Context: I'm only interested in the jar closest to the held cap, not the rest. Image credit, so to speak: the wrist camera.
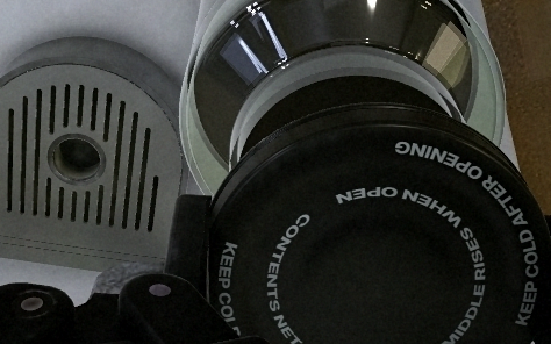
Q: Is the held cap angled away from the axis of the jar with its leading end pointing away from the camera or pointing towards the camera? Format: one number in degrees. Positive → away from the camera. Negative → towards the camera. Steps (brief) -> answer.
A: Leading end at (366, 260)
10 mm back along its center line: (375, 287)
If it were straight, that would be at (373, 292)
The difference has a component of 4.2 px towards the camera
At about 4.29 px/mm, that's 4.2 / 4.29 = 1.0 mm
Its tail end leans asin(1.0 / 10) = 6° that way, so its leading end points away from the camera
Answer: 6

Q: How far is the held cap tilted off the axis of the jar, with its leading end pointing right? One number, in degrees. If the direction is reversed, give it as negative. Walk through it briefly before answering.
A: Leading end at (366, 260)
10 mm back along its center line: (375, 287)
If it were straight, that would be at (373, 292)
The difference has a component of 3.0 px right
At about 5.4 px/mm, that's 3.0 / 5.4 = 0.6 mm
Its tail end leans asin(0.6 / 10) = 3° that way, so its leading end points left
Answer: -3

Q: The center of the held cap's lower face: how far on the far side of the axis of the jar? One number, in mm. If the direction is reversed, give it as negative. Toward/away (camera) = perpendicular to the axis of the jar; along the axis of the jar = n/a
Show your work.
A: Leading end at (366, 260), jar at (351, 180)
Gap along the axis ≈ 37.6 mm
Pushed straight on, it lands at (346, 169)
Its miss has a component of 12.5 px towards the camera
Scale that way ≈ 3.55 px/mm
Offset = 12.5 / 3.55 = 3.5 mm
Answer: -3.5
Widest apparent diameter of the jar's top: 249 px
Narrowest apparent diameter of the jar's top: 211 px
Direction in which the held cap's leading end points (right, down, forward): [0.06, -0.32, 0.94]
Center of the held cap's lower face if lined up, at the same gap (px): (372, 274)
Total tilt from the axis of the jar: 6°
